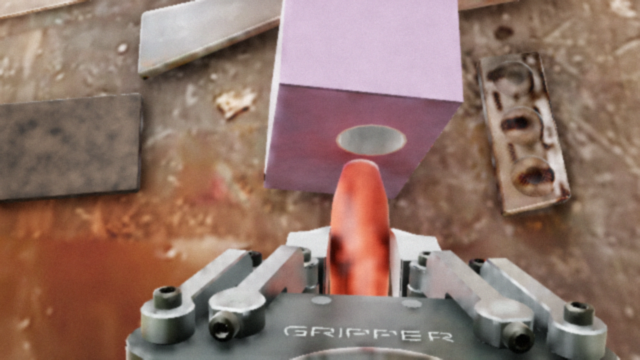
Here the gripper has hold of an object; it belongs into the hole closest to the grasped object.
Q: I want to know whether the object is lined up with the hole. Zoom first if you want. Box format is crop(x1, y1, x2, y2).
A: crop(220, 60, 520, 360)
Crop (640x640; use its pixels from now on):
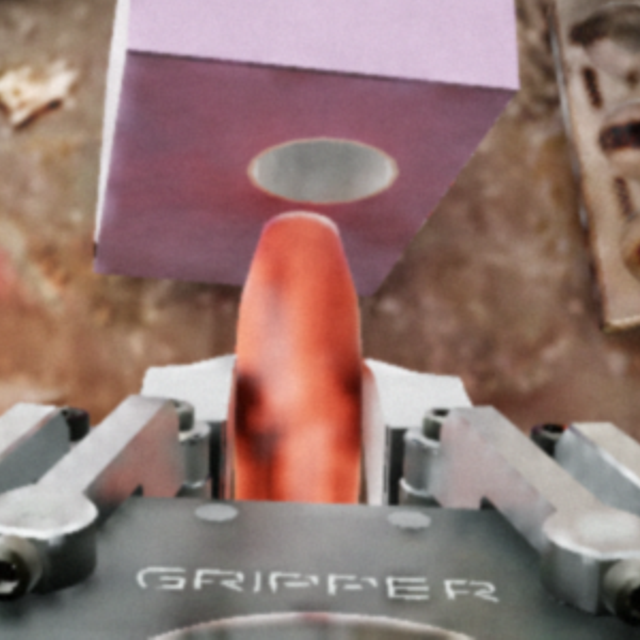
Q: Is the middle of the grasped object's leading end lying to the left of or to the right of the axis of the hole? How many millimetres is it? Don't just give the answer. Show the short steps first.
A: Leading end at (300, 232), hole at (322, 172)
Gap along the axis ≈ 6.0 mm
Pushed straight in, it lands at (300, 202)
Its miss has a component of 21.6 px to the left
Scale that way ≈ 5.57 px/mm
Offset = 21.6 / 5.57 = 3.9 mm
=> 3.9 mm left
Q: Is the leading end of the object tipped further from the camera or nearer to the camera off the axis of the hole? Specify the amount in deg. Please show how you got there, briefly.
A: If it were straight, the object would be seen about 66° from end-on
It's seen about 58° from end-on
Its back end leans 66 - 58 = 8° nearer to the camera, so its leading end points further from the camera
=> 8 degrees further
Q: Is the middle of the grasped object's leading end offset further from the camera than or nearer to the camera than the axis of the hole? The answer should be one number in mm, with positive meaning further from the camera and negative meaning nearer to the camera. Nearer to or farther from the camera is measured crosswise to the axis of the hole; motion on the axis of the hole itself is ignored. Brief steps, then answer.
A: Leading end at (300, 232), hole at (322, 172)
Gap along the axis ≈ 6.0 mm
Pushed straight in, it lands at (300, 202)
Its miss has a component of 30.2 px further from the camera
Scale that way ≈ 2.39 px/mm
Offset = 30.2 / 2.39 = 12.6 mm
=> 12.6
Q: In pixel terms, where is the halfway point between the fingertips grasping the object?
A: (298, 366)
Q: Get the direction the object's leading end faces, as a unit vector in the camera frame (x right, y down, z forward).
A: [0.05, -0.85, 0.52]
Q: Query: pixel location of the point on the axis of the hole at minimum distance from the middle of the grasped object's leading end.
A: (322, 203)
